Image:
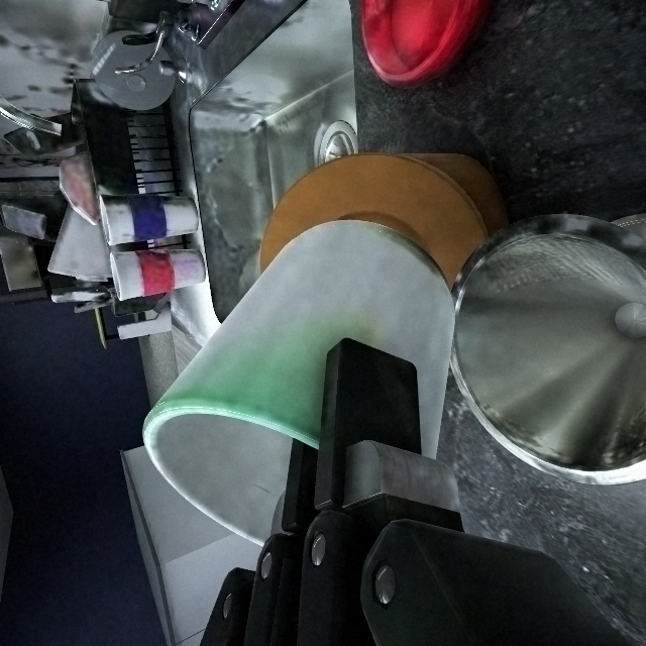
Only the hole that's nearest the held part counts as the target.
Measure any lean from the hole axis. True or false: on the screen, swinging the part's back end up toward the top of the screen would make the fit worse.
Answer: False

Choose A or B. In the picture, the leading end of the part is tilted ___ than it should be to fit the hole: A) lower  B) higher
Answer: B

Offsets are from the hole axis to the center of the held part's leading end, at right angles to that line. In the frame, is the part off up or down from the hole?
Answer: up

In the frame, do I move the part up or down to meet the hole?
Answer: down

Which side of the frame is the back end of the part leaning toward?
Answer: Left

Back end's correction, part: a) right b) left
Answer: a

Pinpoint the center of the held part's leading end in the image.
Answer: (362, 297)

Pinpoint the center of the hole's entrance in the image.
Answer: (366, 278)

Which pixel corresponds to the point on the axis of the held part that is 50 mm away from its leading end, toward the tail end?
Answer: (320, 388)

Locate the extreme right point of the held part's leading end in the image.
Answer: (453, 309)

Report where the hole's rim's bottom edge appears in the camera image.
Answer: (364, 340)

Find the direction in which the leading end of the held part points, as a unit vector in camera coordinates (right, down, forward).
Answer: [0.34, -0.64, 0.69]

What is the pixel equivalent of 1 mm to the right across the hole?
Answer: 1.6

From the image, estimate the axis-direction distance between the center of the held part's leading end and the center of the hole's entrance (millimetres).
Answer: 82.5 mm

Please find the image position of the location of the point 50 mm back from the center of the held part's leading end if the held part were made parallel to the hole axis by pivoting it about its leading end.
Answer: (324, 341)

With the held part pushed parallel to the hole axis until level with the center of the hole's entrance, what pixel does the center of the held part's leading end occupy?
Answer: (395, 259)
